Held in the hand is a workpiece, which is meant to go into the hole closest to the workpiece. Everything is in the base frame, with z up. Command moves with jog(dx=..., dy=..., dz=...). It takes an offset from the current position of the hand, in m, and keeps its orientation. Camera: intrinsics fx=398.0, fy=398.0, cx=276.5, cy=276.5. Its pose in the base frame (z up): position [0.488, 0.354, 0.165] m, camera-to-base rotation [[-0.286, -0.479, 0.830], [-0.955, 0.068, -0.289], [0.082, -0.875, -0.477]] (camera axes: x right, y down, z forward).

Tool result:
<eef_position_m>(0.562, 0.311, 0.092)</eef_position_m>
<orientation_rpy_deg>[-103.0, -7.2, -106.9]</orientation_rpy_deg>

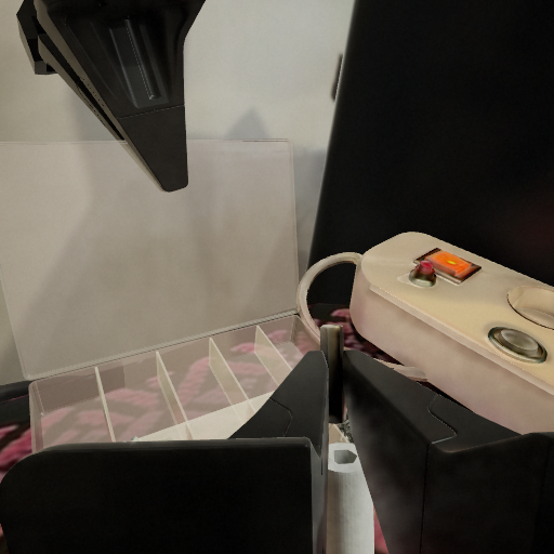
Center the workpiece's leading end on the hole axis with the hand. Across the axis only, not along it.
jog(dx=0.001, dy=-0.003, dz=0.000)
